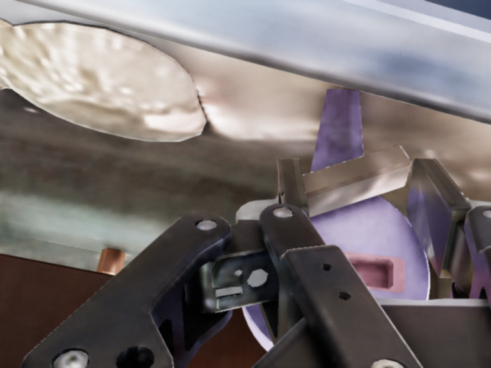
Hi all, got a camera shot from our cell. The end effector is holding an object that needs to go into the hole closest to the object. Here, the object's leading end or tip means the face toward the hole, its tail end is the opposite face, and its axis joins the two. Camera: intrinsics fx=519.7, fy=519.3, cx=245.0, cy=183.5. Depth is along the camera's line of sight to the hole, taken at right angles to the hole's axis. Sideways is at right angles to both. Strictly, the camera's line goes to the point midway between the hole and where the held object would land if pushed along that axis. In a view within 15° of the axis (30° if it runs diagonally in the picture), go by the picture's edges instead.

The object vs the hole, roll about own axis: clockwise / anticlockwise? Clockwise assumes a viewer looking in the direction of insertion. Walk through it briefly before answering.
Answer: Across its leading end, its midline runs from x=297, y=210 to x=400, y=177
Matched to the hole, that would run from x=293, y=188 to x=407, y=199
So it's rolled about 28° anticlockwise
Final answer: anticlockwise

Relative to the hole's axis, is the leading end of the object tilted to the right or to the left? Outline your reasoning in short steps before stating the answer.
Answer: Leading end at x=349, y=193
10 mm back along its center line: x=353, y=176
If it were straight, that would be at x=353, y=180
The difference has a component of 1.7 px to the left
At about 3.18 px/mm, that's 1.7 / 3.18 = 0.5 mm
Its tail end leans asin(0.5 / 10) = 3° that way, so its leading end points to the right
Final answer: right

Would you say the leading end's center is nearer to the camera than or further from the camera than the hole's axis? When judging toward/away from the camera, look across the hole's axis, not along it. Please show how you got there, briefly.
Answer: Leading end at x=349, y=193, hole at x=331, y=267
Gap along the axis ≈ 3.6 mm
Pushed straight in, it lands at x=348, y=198
Its miss has a component of 70.8 px further from the camera
Scale that way ≈ 2.78 px/mm
Offset = 70.8 / 2.78 = 25.5 mm
Final answer: further

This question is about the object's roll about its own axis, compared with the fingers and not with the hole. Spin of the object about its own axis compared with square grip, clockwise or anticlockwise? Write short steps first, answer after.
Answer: Across its leading end, its midline runs from x=297, y=210 to x=400, y=177
Square in the fingers, that would run from x=293, y=194 to x=407, y=193
So it's rolled about 21° anticlockwise
Final answer: anticlockwise

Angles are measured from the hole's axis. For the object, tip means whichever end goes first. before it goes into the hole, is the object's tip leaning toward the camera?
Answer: yes

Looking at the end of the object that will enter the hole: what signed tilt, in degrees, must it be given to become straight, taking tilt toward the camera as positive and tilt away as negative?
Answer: -9°
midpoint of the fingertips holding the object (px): x=352, y=185
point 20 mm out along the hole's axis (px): x=338, y=246
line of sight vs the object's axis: 35 deg
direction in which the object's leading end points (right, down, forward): [0.04, 0.58, 0.81]
